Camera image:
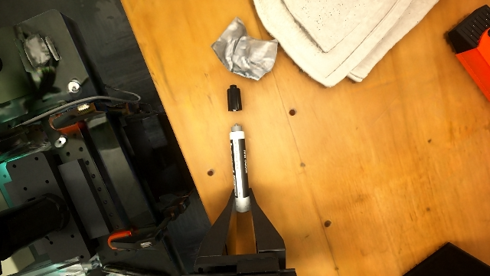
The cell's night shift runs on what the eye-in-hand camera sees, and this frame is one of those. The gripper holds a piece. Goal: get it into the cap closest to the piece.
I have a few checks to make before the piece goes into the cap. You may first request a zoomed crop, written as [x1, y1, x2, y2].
[180, 90, 280, 190]
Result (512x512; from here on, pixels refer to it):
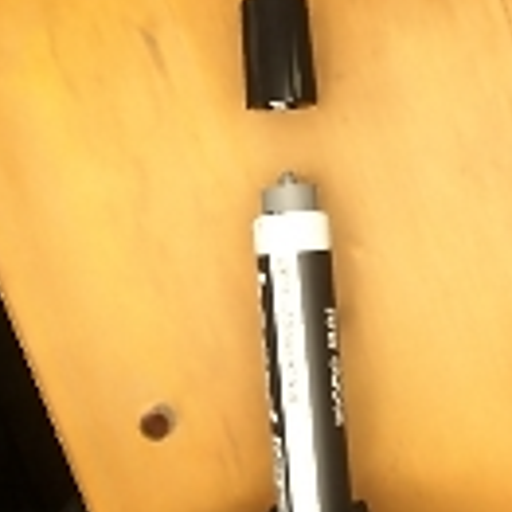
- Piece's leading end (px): (286, 170)
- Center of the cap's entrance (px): (282, 107)
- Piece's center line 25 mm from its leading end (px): (295, 275)
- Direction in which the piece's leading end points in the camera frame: [-0.09, -1.00, 0.04]
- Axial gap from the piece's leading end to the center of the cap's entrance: 14.9 mm
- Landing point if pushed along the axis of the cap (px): (281, 107)
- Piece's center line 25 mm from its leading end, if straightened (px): (295, 275)
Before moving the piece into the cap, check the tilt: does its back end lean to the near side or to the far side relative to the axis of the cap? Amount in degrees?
8 degrees to the near side
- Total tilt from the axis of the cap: 8 degrees
